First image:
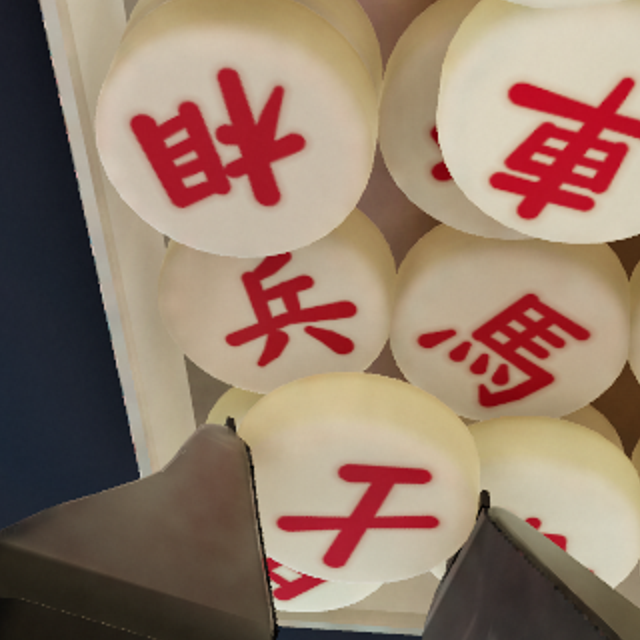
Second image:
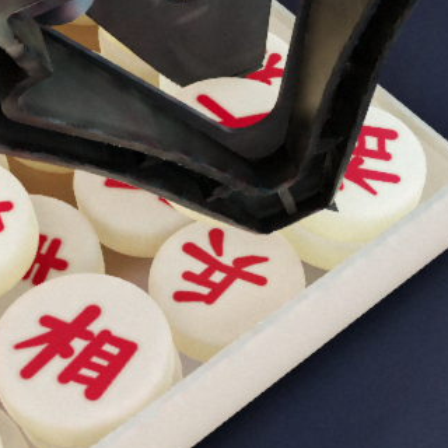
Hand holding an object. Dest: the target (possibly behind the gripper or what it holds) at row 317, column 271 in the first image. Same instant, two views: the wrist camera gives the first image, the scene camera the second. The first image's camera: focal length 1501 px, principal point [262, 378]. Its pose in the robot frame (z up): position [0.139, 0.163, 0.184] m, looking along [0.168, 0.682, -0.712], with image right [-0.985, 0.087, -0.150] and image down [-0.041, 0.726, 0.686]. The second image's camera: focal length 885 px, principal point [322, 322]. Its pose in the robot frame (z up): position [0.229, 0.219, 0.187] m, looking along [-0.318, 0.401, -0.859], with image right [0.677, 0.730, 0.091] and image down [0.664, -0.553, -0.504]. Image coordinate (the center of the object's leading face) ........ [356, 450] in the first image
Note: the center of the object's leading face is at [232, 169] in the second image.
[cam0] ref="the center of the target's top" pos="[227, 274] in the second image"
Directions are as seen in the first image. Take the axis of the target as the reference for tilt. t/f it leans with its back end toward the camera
false

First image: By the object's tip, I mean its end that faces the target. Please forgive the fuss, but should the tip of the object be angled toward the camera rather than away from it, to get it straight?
No

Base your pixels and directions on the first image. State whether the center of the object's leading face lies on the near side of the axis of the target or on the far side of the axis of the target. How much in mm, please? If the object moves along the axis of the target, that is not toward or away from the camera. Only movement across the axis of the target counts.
far side, 7.3 mm

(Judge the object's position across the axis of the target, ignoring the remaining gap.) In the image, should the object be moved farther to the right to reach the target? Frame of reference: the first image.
No

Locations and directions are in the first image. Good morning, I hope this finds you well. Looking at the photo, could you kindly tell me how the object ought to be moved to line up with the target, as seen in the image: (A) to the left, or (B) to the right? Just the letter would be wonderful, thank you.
A

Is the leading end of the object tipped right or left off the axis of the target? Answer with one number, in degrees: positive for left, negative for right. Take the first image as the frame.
1
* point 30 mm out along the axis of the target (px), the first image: [226, 522]
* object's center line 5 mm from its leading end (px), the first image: [353, 484]
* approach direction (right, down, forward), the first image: [0.15, -0.69, 0.71]
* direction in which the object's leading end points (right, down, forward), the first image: [0.13, -0.71, 0.69]
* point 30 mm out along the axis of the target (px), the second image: [227, 156]
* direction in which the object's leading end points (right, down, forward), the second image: [-0.10, 0.53, 0.84]
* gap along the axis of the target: 10.5 mm
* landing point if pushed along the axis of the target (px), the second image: [232, 208]
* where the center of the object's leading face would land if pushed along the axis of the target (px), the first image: [366, 383]
